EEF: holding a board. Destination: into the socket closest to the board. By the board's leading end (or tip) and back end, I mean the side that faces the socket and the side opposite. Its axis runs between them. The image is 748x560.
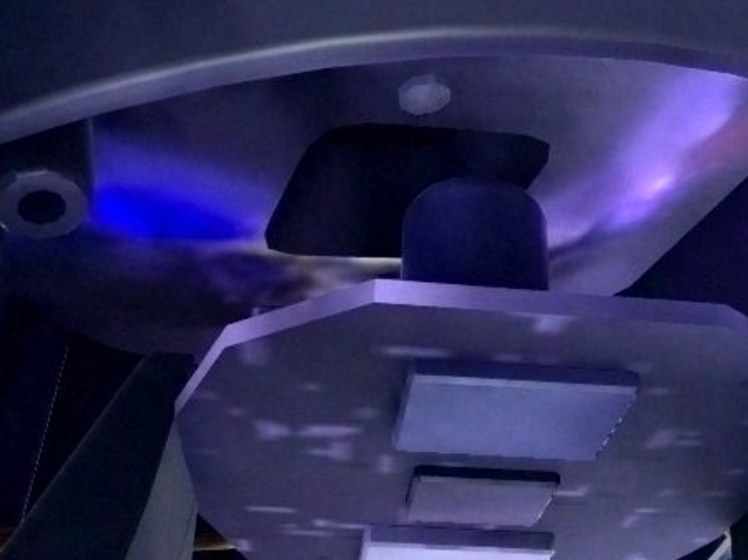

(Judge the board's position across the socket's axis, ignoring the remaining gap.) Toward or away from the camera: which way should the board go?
Toward the camera

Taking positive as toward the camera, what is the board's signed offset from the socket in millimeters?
-0.7 mm

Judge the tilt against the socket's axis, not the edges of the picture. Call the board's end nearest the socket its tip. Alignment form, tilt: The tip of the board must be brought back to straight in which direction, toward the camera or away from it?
The tip must be brought back 2° toward the camera.

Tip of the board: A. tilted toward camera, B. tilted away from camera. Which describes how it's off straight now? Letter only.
B

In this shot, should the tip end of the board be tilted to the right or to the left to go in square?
It should be tilted to the left.

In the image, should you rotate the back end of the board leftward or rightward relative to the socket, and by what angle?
Rightward, 11°
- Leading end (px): (474, 207)
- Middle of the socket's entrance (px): (403, 197)
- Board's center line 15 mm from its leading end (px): (473, 374)
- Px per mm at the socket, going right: 11.9
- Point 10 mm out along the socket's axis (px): (423, 304)
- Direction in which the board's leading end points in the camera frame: [0.02, -0.86, 0.51]
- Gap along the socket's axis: 1.8 mm
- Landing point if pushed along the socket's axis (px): (470, 188)
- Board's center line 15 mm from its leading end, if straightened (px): (510, 372)
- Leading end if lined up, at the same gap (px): (407, 216)
